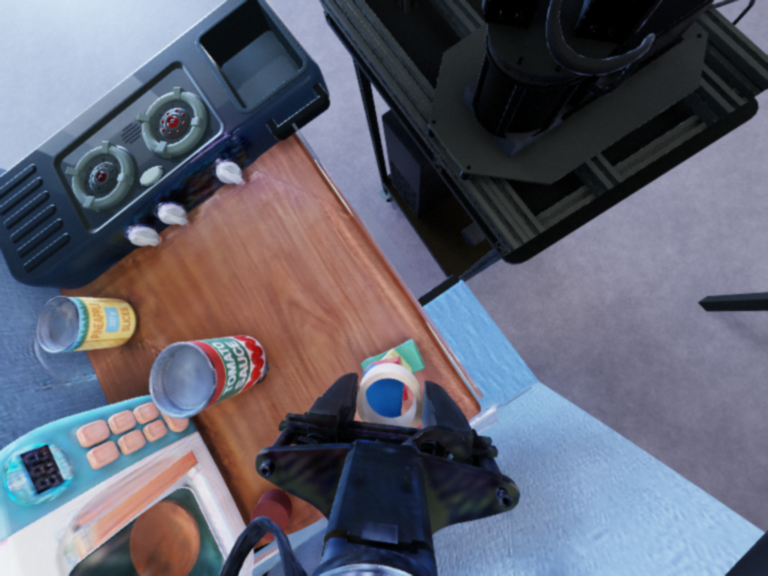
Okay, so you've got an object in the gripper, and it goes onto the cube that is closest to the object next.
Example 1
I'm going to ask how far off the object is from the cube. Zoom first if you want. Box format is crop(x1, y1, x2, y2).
crop(320, 360, 450, 490)
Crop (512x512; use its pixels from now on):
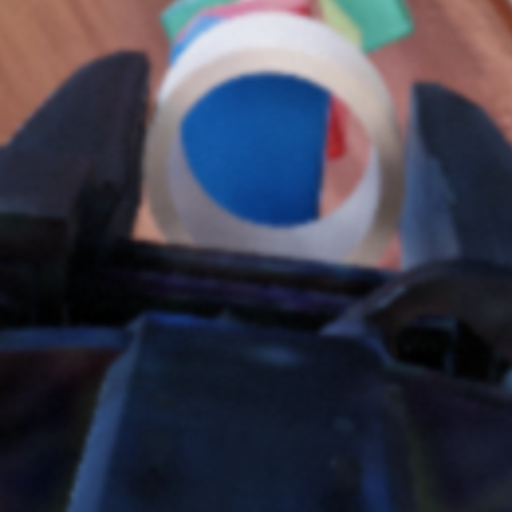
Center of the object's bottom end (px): [276, 131]
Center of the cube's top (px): [242, 145]
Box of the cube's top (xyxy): [151, 44, 333, 250]
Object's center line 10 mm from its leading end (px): [274, 161]
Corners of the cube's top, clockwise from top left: [170, 44], [333, 66], [316, 250], [151, 223]
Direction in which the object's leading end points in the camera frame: [0.05, -0.04, 1.00]
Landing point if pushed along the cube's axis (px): [279, 119]
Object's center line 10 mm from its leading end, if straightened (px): [270, 151]
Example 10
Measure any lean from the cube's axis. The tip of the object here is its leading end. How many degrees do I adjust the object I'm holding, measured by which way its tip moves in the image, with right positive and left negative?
6°
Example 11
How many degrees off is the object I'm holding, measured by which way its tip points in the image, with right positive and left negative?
-6°
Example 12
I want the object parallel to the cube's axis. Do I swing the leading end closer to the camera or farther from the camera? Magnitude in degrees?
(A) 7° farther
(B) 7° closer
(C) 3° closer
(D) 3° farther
A
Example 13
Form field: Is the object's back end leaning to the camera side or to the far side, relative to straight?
The back end leans 7° to the far side.
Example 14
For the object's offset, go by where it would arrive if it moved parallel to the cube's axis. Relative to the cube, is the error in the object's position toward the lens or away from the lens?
Toward the lens
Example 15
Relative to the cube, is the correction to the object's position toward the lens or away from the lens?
Away from the lens
